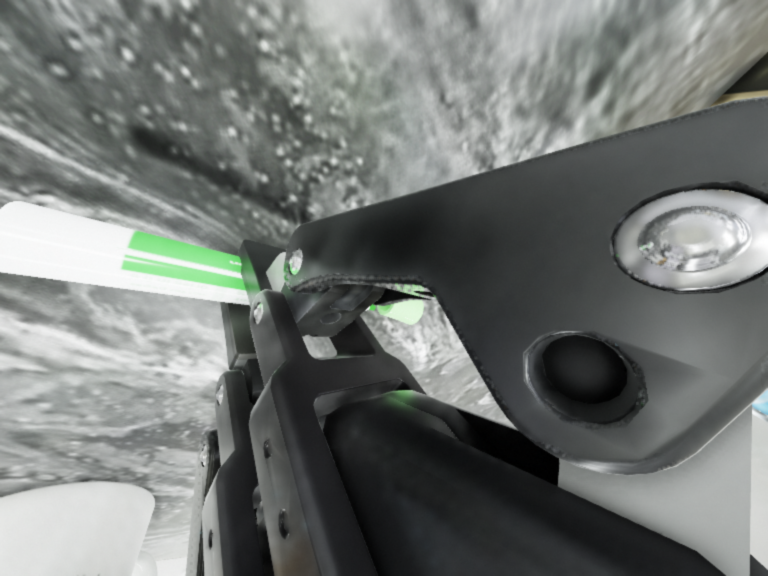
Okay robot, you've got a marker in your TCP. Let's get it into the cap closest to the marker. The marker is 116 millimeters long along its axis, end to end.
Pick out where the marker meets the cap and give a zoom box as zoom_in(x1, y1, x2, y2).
zoom_in(340, 260, 440, 360)
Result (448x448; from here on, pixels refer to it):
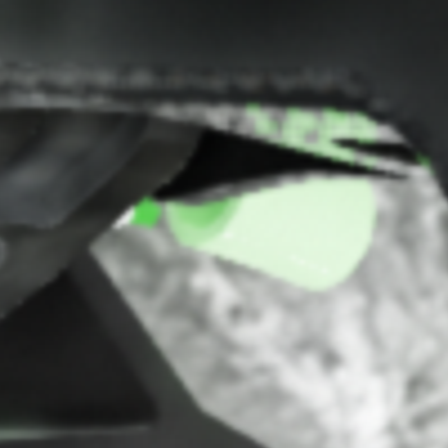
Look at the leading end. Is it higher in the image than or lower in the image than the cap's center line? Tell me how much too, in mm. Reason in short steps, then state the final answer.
Leading end at (152, 211), cap at (205, 182)
Gap along the axis ≈ 5.4 mm
Pushed straight in, it lands at (185, 222)
Its miss has a component of 44.6 px down in the image
Scale that way ≈ 7.67 px/mm
Offset = 44.6 / 7.67 = 5.8 mm
=> lower, 5.8 mm
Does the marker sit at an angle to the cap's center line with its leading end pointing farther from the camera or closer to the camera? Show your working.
If it were straight, the marker would be seen about 57° from end-on
It's seen about 48° from end-on
Its tail end leans 57 - 48 = 9° closer to the camera, so its leading end points farther from the camera
=> farther
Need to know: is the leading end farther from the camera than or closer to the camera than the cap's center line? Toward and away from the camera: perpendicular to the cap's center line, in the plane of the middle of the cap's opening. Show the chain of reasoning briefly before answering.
Leading end at (152, 211), cap at (205, 182)
Gap along the axis ≈ 5.4 mm
Pushed straight in, it lands at (185, 222)
Its miss has a component of 6.7 px farther from the camera
Scale that way ≈ 4.36 px/mm
Offset = 6.7 / 4.36 = 1.5 mm
=> farther
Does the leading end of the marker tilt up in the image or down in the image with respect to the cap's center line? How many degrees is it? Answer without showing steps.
up, 5 deg
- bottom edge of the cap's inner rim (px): (190, 229)
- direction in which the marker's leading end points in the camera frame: [0.70, 0.20, 0.69]
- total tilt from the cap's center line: 11 deg
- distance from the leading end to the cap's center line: 6.0 mm
